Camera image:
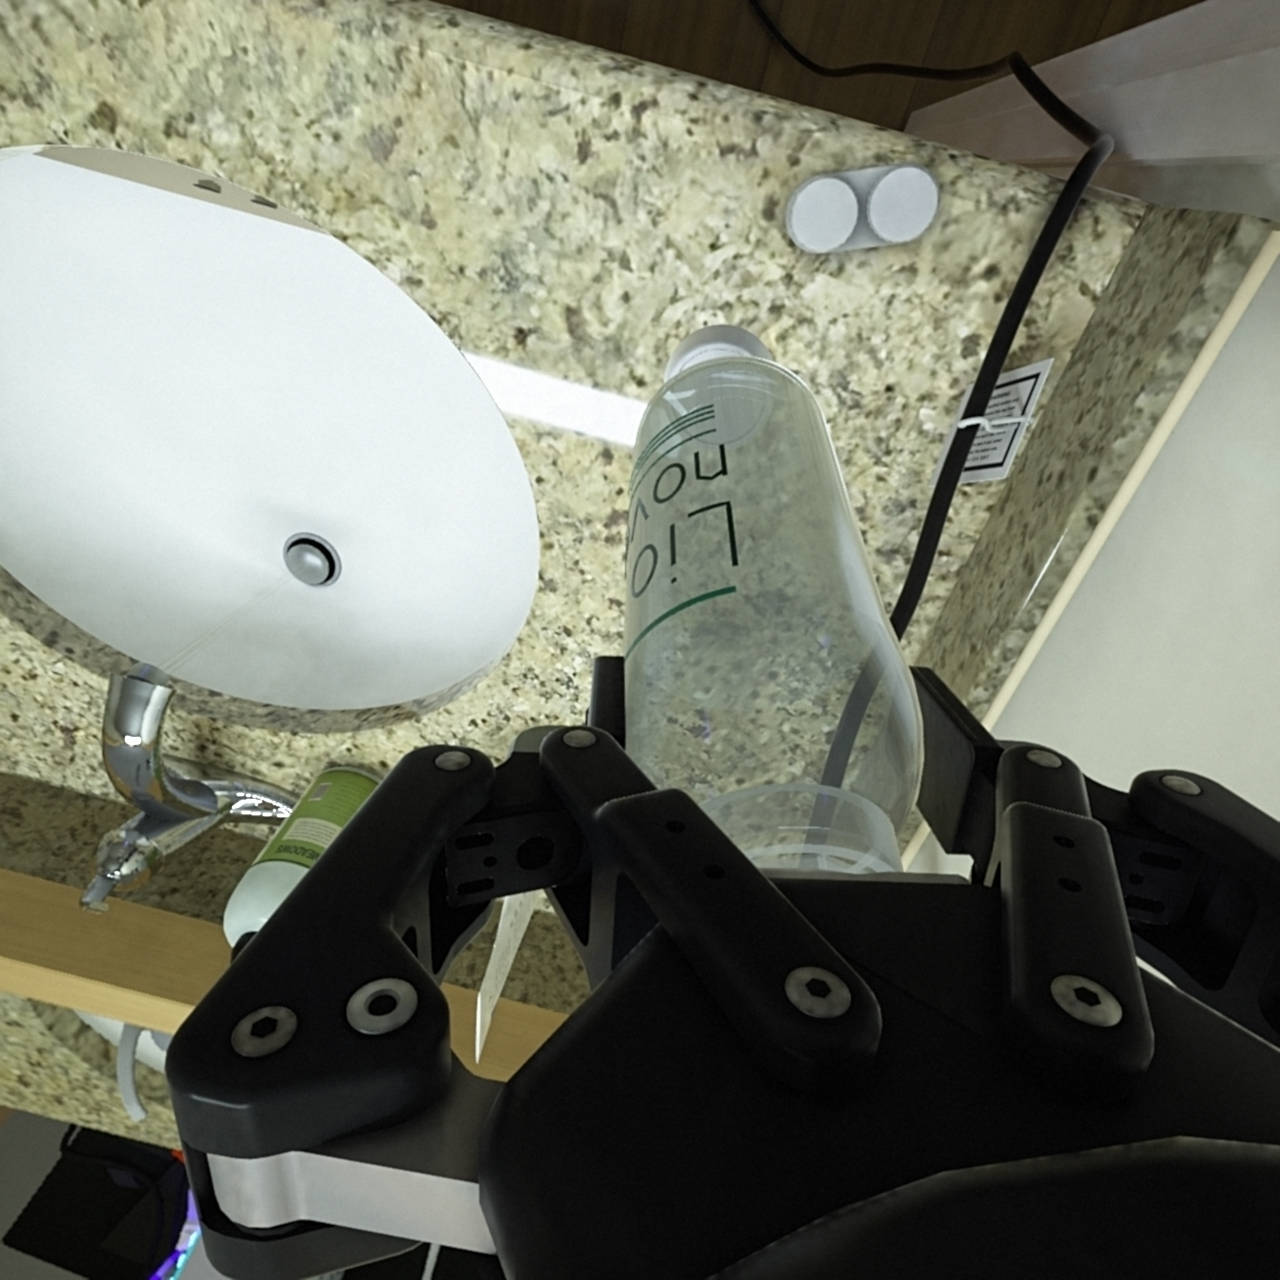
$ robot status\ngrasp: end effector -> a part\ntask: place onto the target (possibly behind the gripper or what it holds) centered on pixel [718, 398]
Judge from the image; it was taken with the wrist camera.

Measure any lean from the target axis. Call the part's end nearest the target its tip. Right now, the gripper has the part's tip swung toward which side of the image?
Left
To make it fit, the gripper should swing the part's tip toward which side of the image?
Right
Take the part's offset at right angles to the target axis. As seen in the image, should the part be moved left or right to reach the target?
Left
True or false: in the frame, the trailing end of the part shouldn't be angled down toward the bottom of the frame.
True
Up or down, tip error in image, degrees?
Up 15.7°
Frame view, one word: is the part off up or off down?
down
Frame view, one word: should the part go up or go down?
up
